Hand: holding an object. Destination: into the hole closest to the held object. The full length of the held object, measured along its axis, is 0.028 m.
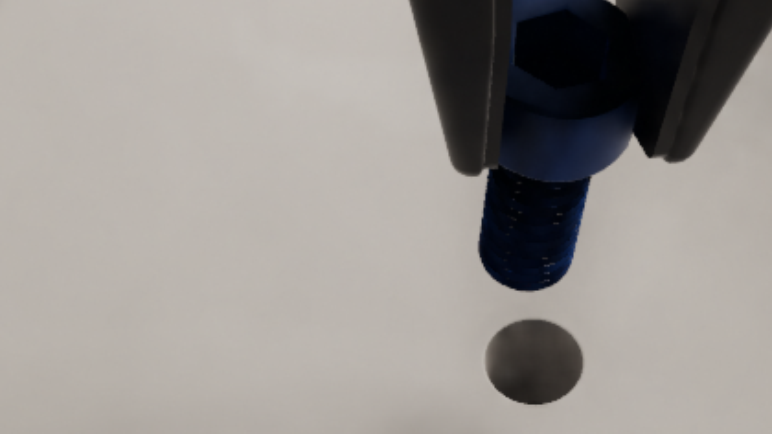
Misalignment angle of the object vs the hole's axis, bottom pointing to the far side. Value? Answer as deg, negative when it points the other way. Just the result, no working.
7
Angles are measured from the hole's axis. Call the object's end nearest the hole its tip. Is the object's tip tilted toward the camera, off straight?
No.
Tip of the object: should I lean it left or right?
Right.
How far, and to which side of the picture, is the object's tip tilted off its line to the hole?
7° to the left
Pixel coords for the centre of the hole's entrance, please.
(533, 360)
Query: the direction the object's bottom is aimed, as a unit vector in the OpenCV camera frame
[-0.02, 0.69, 0.72]
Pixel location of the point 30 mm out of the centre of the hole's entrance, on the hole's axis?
(525, 142)
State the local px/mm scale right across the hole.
10.7
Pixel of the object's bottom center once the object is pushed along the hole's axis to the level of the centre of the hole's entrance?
(529, 360)
